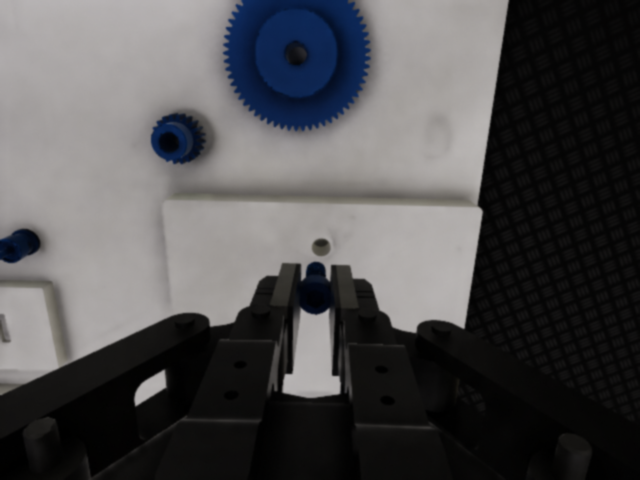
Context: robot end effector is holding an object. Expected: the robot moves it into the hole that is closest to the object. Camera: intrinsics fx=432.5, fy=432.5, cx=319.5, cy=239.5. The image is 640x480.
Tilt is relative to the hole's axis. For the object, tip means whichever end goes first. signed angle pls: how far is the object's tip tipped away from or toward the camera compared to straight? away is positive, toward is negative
+2.2°

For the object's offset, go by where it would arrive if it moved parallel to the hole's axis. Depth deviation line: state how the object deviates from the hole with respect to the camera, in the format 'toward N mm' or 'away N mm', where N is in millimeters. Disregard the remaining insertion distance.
toward 2 mm

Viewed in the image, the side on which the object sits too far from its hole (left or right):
Left

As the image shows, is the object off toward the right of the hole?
No
